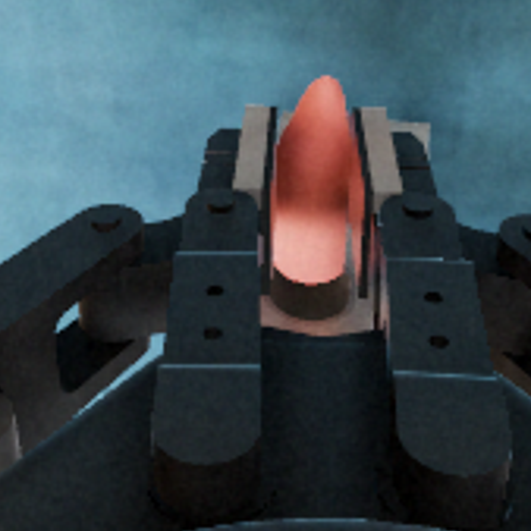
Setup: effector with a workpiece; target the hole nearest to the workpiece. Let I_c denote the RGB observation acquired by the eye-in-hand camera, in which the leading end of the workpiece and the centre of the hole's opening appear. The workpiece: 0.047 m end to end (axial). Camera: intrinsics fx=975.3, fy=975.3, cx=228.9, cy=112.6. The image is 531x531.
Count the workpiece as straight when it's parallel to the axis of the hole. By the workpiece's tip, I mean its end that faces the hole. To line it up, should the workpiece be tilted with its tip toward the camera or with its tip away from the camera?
Tilt it 3° with its tip away from the camera.

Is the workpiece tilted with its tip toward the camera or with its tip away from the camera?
It's tilted 3° with its tip toward the camera.

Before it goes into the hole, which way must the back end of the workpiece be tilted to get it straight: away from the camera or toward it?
The back end must be tilted 3° toward the camera.

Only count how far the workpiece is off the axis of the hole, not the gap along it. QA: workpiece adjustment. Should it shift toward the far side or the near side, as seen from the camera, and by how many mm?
Near side, 2.1 mm
